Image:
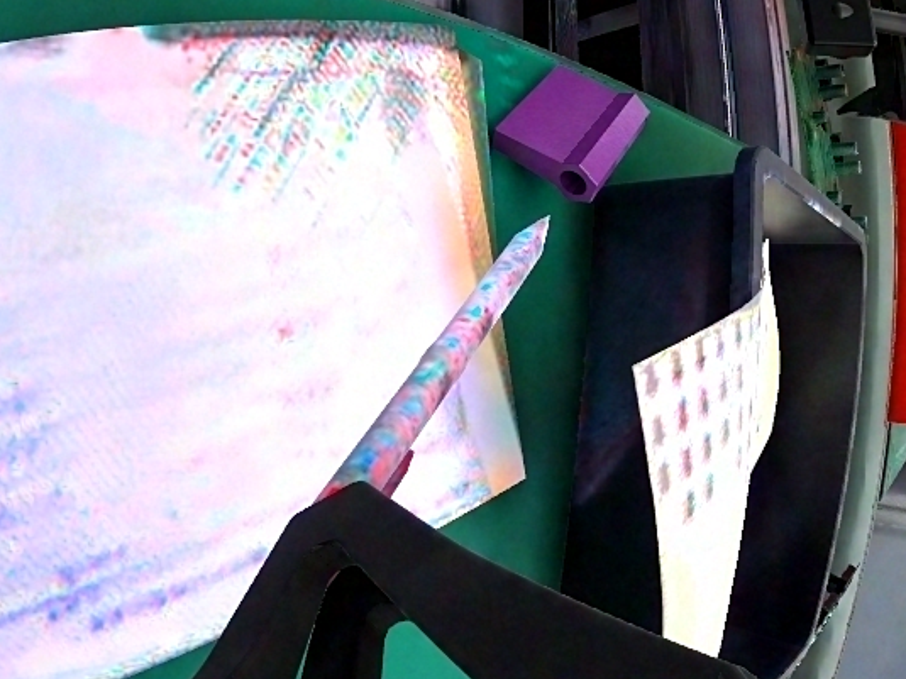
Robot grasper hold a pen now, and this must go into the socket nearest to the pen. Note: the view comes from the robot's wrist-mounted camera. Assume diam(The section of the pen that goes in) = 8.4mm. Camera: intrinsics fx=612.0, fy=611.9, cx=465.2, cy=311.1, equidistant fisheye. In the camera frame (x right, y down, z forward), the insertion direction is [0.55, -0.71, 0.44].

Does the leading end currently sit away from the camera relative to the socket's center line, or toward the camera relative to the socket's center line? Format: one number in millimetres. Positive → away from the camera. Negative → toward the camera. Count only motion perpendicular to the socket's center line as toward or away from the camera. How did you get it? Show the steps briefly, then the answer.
Leading end at (548, 216), socket at (573, 182)
Gap along the axis ≈ 21.8 mm
Pushed straight in, it lands at (582, 171)
Its miss has a component of 15.0 px toward the camera
Scale that way ≈ 2.18 px/mm
Offset = 15.0 / 2.18 = 6.9 mm
Final answer: -6.9
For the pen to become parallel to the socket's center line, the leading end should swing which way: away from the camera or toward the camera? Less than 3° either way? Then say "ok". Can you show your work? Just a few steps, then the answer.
If it were straight, the pen would be seen about 52° from end-on
It's seen about 36° from end-on
Its tail end leans 52 - 36 = 16° toward the camera, so its leading end points away from the camera
Final answer: toward
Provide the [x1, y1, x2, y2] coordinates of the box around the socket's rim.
[559, 170, 586, 195]
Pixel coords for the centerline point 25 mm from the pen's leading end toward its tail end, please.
(515, 264)
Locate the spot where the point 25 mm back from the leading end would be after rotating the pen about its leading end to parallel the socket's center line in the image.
(502, 276)
